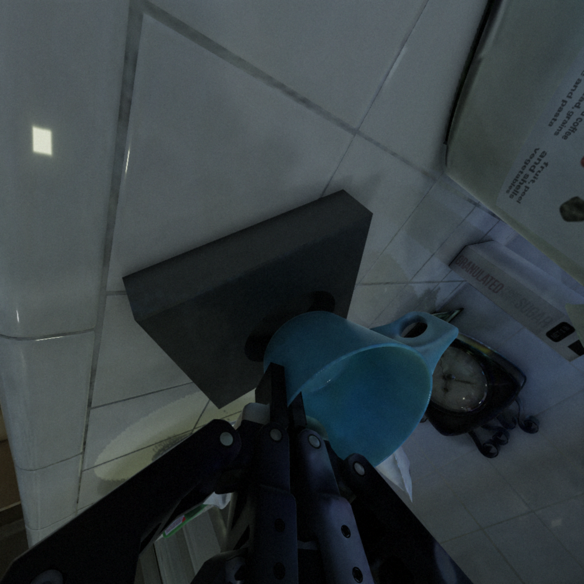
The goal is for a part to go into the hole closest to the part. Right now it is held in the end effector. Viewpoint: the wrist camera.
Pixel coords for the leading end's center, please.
[307, 351]
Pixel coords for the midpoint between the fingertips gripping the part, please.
[276, 379]
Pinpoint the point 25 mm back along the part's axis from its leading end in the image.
[323, 373]
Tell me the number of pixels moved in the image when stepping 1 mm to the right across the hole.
1.3
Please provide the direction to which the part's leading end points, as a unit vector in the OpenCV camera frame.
[-0.36, -0.40, 0.84]
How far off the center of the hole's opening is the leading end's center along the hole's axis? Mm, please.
20 mm
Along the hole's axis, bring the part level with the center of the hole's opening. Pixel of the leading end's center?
[293, 330]
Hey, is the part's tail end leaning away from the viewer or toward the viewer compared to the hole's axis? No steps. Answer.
Toward
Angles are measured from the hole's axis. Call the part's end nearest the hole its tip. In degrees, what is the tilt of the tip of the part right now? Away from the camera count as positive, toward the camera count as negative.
+26.2°
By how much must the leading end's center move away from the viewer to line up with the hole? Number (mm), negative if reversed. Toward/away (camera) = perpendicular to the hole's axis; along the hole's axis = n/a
-4
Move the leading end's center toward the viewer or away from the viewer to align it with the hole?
Toward
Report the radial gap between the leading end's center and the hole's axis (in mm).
4
